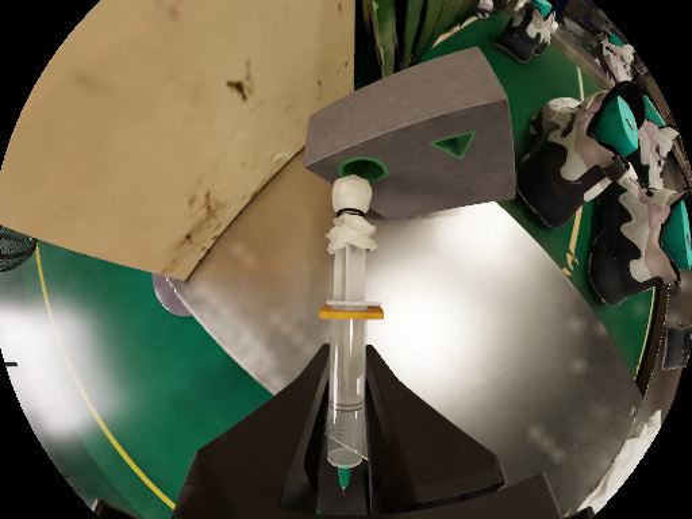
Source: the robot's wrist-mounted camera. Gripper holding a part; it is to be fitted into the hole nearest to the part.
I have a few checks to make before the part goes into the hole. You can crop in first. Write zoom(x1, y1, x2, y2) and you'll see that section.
zoom(260, 110, 440, 290)
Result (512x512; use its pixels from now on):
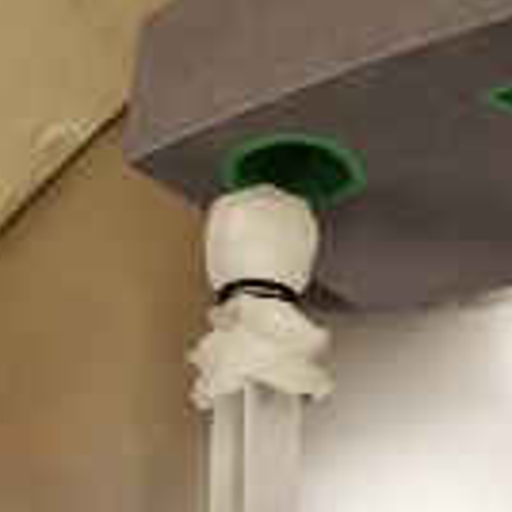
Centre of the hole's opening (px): [293, 175]
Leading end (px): [262, 198]
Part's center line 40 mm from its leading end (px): [258, 422]
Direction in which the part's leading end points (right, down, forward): [0.02, -0.98, 0.20]
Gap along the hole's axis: 4 mm
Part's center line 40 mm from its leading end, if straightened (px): [258, 423]
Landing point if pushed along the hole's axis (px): [263, 180]
